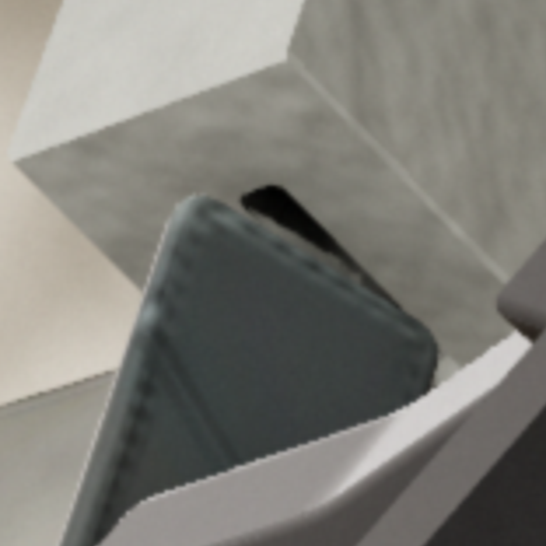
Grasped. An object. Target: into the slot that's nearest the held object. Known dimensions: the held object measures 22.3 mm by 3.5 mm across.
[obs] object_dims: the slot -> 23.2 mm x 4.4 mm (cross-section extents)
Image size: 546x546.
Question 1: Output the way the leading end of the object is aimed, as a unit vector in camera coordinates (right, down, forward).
[0.29, -0.72, 0.63]

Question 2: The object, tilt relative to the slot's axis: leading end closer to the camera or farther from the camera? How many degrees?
farther, 5 degrees

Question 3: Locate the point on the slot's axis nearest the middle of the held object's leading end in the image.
(344, 318)

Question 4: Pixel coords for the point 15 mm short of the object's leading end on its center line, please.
(263, 411)

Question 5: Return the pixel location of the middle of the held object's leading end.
(311, 265)

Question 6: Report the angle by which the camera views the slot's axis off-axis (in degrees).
51 degrees

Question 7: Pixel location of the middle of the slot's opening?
(353, 289)

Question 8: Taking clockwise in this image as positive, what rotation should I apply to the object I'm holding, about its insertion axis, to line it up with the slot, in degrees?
+21°

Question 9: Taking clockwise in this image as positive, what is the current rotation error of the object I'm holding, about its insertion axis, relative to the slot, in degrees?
-21°

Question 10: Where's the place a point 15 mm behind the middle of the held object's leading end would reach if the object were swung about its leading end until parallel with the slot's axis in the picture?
(258, 422)

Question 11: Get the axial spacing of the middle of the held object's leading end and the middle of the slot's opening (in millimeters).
3 mm

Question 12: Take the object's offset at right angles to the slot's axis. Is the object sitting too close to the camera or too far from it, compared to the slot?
Too close

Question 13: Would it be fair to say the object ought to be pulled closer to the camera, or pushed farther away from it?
pushed

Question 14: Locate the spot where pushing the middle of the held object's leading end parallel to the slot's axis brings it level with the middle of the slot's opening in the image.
(321, 237)
